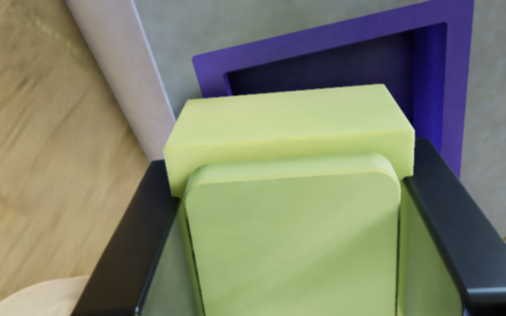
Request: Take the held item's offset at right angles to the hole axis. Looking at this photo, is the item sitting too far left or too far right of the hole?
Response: It's sitting too far left.
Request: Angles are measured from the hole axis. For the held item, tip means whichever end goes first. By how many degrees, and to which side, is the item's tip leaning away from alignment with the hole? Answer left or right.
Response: 4 degrees, right
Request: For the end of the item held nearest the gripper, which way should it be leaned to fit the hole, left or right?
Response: right
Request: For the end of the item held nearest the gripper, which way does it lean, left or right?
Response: left
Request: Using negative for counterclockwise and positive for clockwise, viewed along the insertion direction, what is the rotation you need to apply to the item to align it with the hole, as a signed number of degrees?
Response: -6°
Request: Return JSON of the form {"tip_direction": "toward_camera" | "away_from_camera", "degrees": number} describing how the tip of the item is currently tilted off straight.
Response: {"tip_direction": "away_from_camera", "degrees": 14}
